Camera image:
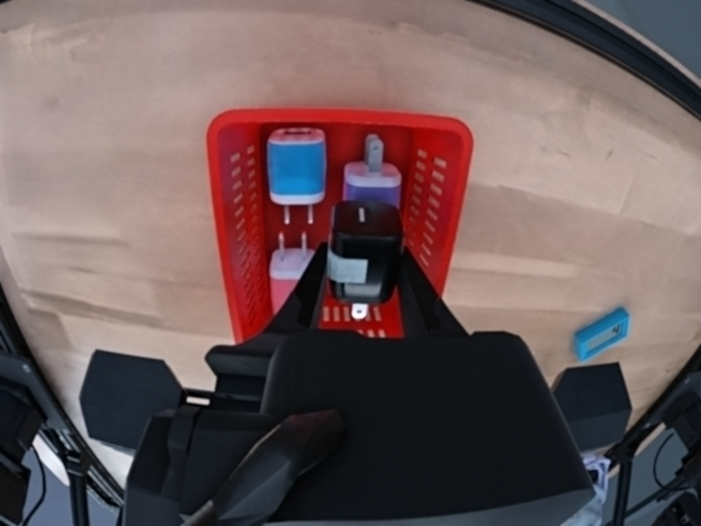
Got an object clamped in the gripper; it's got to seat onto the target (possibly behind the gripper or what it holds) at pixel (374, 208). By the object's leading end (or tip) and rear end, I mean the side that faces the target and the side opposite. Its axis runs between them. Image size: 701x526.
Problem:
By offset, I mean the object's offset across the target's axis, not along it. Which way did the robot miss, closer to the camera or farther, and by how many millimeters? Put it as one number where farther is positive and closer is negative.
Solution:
+8.0 mm
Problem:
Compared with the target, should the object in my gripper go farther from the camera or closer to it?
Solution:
It should go closer to the camera.
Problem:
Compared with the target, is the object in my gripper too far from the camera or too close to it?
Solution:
It's too far from the camera.
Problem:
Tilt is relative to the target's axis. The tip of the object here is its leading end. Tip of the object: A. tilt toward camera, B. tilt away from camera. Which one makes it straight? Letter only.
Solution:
B
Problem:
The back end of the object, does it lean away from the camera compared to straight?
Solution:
Yes
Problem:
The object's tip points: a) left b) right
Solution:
b
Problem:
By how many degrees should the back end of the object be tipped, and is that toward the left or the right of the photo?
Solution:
5°, toward the right.
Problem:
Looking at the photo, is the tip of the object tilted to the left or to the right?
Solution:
To the right.
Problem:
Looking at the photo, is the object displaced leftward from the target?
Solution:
Yes
